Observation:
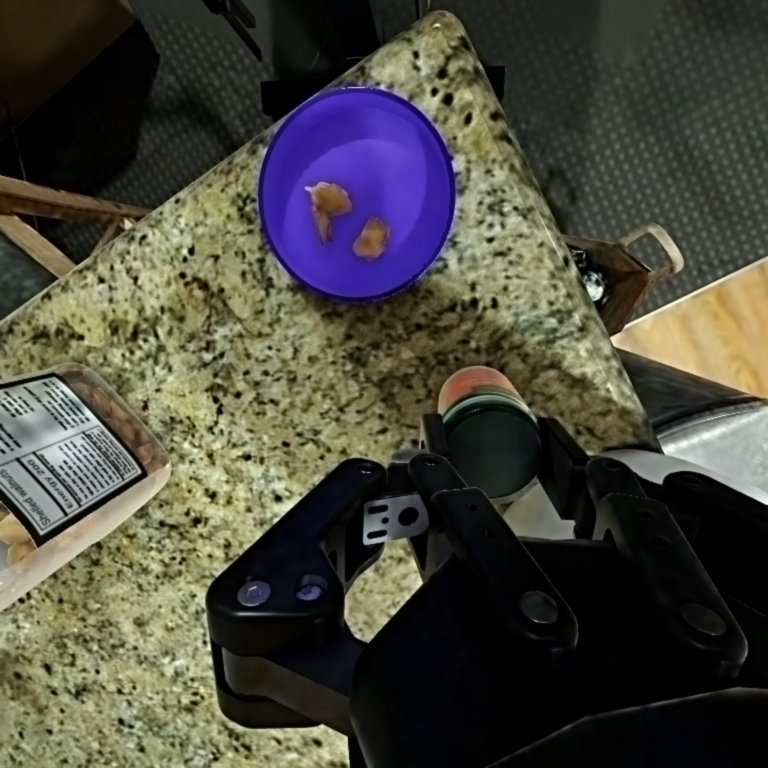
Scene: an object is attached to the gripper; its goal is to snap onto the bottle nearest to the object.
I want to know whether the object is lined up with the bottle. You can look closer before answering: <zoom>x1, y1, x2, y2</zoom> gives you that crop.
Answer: <zoom>290, 250, 590, 550</zoom>
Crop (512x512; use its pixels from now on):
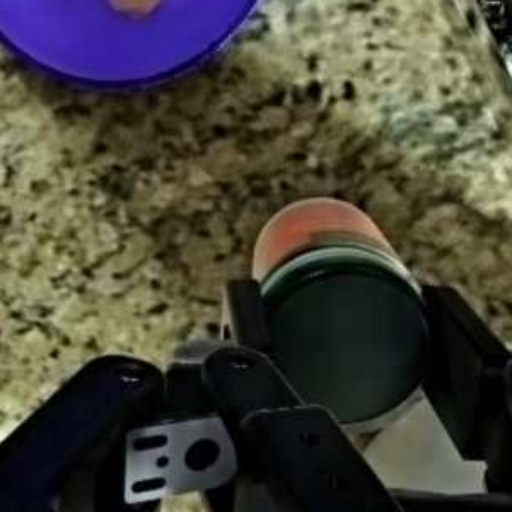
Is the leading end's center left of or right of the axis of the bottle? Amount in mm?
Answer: 1.3 mm left
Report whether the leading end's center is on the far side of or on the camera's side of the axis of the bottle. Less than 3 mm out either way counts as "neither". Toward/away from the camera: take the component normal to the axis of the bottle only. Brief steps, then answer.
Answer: Leading end at (332, 321), bottle at (351, 366)
Gap along the axis ≈ 13.5 mm
Pushed straight on, it lands at (326, 302)
Its miss has a component of 68.0 px towards the camera
Scale that way ≈ 3.74 px/mm
Offset = 68.0 / 3.74 = 18.2 mm
=> camera's side
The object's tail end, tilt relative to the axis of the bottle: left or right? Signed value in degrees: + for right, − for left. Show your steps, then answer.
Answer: Leading end at (332, 321)
10 mm back along its center line: (340, 342)
If it were straight, that would be at (336, 337)
The difference has a component of 2.3 px right
At about 4.64 px/mm, that's 2.3 / 4.64 = 0.5 mm
Its tail end leans asin(0.5 / 10) = 3° that way, so its leading end points left
=> +3
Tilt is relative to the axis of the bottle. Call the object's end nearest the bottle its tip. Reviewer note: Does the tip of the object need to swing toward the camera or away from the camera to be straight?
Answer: The tip needs to swing 7° away from the camera.
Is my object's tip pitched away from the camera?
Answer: No.
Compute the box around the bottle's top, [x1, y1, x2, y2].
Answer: [276, 296, 428, 434]
